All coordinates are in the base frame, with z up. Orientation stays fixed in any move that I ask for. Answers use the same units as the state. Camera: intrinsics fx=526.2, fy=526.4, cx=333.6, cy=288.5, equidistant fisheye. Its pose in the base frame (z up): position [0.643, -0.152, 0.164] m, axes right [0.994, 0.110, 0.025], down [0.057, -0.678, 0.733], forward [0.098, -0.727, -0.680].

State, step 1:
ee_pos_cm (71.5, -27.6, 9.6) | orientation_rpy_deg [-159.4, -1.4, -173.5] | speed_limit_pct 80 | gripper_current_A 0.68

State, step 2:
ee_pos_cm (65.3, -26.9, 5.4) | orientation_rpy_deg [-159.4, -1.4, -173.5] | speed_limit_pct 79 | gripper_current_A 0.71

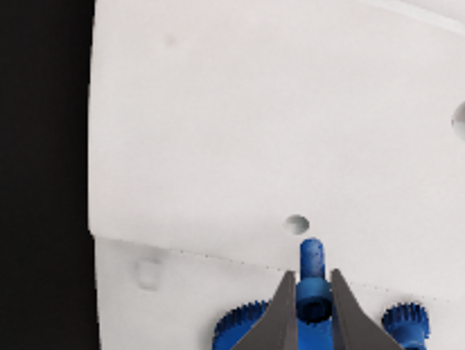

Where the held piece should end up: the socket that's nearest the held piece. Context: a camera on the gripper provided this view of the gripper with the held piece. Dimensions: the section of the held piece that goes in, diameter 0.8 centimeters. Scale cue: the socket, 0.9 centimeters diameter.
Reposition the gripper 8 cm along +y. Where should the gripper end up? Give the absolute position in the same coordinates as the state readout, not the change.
(65.3, -18.9, 5.4)

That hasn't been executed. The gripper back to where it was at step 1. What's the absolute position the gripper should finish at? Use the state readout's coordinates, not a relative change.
(71.5, -27.6, 9.6)

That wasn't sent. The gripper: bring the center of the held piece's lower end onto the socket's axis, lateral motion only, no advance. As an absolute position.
(64.8, -27.1, 5.4)
